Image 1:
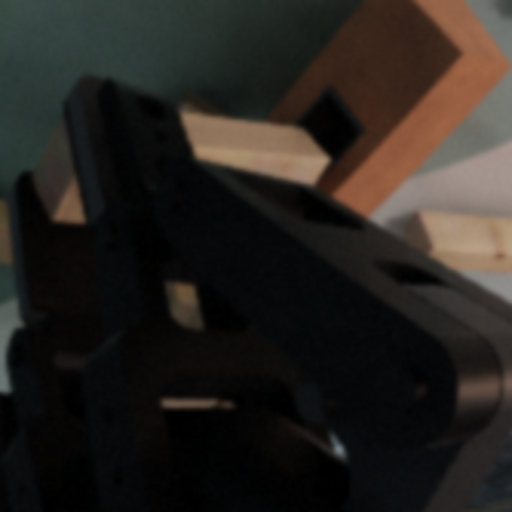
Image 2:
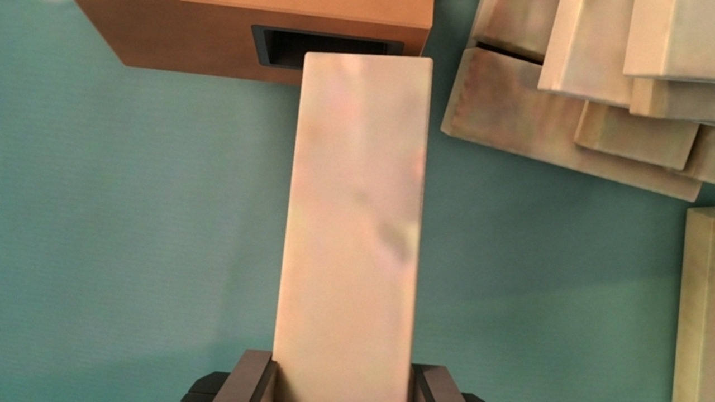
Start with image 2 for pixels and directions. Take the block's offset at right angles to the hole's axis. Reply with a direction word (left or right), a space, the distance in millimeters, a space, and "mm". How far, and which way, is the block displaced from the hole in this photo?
right 9.3 mm
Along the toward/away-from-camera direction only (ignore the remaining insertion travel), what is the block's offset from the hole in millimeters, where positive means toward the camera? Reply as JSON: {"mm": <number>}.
{"mm": 4.6}
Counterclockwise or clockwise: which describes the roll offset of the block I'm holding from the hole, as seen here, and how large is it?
Counterclockwise, 9°.
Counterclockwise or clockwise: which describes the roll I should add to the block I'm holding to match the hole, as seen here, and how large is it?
Clockwise, 9°.
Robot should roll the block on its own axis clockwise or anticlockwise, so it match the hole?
clockwise
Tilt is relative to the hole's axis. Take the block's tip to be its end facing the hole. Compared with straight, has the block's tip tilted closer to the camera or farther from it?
Closer to the camera.
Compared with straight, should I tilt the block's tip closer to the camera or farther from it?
Farther from the camera.
